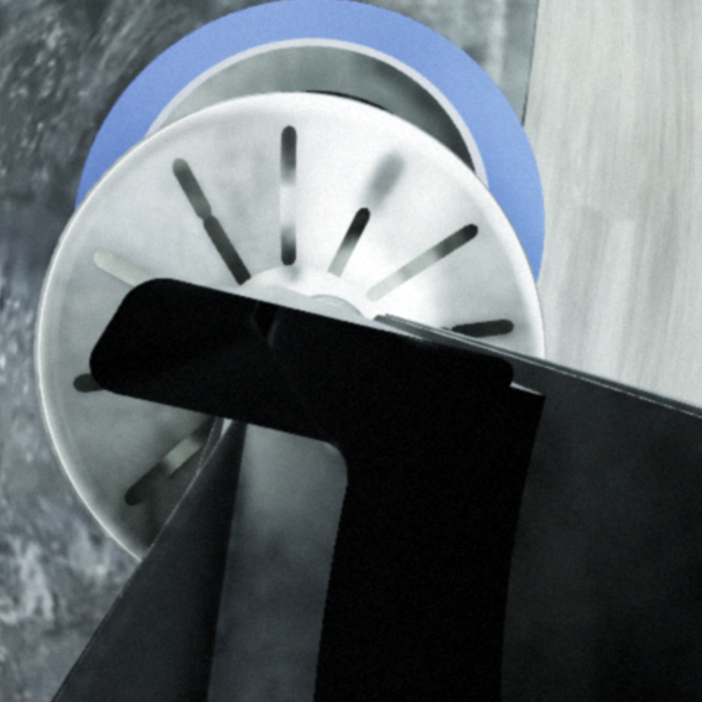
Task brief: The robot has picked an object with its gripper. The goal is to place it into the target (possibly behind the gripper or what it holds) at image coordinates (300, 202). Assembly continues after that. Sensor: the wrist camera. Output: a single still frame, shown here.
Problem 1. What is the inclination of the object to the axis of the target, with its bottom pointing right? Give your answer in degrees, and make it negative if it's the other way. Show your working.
Bottom at (295, 352)
10 mm back along its center line: (309, 351)
If it were straight, that would be at (289, 352)
The difference has a component of 20.2 px right
At about 6.33 px/mm, that's 20.2 / 6.33 = 3.2 mm
Its upper end leans asin(3.2 / 10) = 19° that way, so its bottom points left
=> -19

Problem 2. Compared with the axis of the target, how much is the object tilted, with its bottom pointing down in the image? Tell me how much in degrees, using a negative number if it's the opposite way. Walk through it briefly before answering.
Bottom at (295, 352)
10 mm back along its center line: (309, 351)
If it were straight, that would be at (289, 352)
The difference has a component of 0.8 px up in the image
At about 6.35 px/mm, that's 0.8 / 6.35 = 0.1 mm
Its upper end leans asin(0.1 / 10) = 1° that way, so its bottom points down in the image
=> 1

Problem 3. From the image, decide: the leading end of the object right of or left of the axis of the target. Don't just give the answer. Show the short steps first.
Bottom at (295, 352), target at (300, 202)
Gap along the axis ≈ 16.1 mm
Pushed straight in, it lands at (303, 352)
Its miss has a component of 3.1 px right
Scale that way ≈ 4.83 px/mm
Offset = 3.1 / 4.83 = 0.6 mm
=> Right

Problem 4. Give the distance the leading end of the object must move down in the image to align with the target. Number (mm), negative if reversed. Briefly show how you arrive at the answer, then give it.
Bottom at (295, 352), target at (300, 202)
Gap along the axis ≈ 16.1 mm
Pushed straight in, it lands at (303, 352)
Its miss has a component of 150.1 px down in the image
Scale that way ≈ 4.8 px/mm
Offset = 150.1 / 4.8 = 31.3 mm
=> -31.3
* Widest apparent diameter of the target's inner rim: 352 px
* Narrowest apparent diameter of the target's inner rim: 336 px
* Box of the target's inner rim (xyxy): [130, 45, 480, 387]
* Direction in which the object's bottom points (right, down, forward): [-0.28, 0.07, 0.96]
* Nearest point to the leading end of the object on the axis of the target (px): (293, 179)
